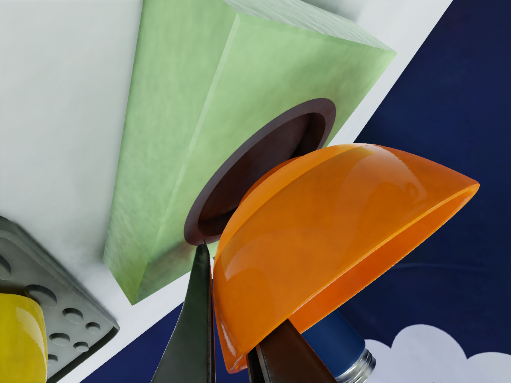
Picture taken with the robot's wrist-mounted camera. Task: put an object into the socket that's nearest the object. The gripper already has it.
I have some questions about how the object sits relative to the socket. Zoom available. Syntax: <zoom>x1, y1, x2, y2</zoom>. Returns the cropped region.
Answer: <zoom>140, 70, 400, 330</zoom>
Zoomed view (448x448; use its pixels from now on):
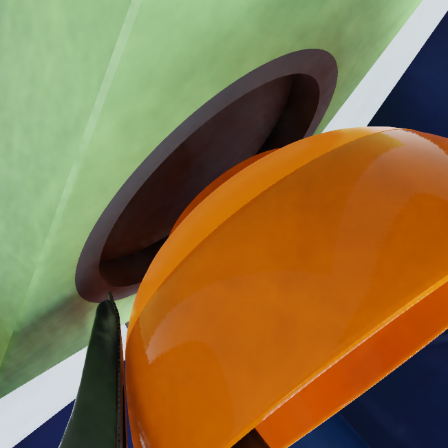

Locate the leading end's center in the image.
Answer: (242, 215)

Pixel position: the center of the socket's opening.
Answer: (216, 190)

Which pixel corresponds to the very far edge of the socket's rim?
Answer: (239, 214)

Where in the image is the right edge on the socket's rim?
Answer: (319, 91)

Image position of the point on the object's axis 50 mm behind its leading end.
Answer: (356, 358)

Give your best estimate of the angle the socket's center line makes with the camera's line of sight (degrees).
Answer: 72°

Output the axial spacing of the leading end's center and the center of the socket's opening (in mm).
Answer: 9.8 mm

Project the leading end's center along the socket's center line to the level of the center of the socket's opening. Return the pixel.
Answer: (220, 192)

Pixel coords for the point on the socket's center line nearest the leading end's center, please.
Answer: (238, 214)

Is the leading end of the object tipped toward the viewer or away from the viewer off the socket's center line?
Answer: away

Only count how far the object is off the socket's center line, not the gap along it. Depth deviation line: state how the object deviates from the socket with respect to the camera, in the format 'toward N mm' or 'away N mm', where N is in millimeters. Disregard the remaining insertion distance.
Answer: away 4.1 mm

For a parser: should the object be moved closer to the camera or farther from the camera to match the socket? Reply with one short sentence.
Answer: It should be moved closer to the camera.

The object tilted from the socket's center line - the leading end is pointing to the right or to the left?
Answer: right

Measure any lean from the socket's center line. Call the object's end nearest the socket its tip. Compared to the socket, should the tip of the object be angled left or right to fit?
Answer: Left.
